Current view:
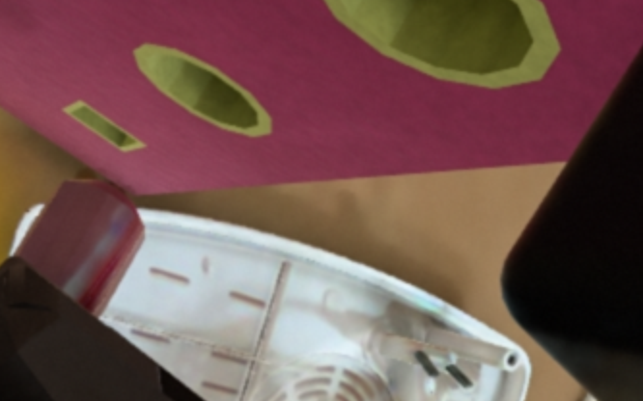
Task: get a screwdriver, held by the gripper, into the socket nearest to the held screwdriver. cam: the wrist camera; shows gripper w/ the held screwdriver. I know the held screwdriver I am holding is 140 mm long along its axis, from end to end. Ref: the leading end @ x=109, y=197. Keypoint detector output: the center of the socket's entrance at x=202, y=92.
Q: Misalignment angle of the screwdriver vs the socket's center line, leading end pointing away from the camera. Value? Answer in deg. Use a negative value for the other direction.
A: 16
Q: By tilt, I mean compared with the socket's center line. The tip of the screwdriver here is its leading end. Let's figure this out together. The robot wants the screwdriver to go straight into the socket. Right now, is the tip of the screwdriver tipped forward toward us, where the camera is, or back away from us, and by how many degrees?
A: Back away from us, 16 degrees.
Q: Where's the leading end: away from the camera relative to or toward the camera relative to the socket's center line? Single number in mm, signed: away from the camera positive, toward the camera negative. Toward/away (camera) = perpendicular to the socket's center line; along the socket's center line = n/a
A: 6
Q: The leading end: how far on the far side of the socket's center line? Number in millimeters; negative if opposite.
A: 6
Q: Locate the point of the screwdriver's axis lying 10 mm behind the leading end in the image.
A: x=85, y=236
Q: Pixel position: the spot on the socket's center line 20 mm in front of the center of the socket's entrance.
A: x=151, y=175
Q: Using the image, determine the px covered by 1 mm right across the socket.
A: 5.0
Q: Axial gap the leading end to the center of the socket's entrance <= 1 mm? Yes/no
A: no
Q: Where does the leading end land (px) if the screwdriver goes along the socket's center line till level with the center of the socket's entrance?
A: x=177, y=86
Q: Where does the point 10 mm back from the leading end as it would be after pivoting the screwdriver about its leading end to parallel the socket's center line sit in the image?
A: x=83, y=239
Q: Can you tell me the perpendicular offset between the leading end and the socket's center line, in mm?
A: 7
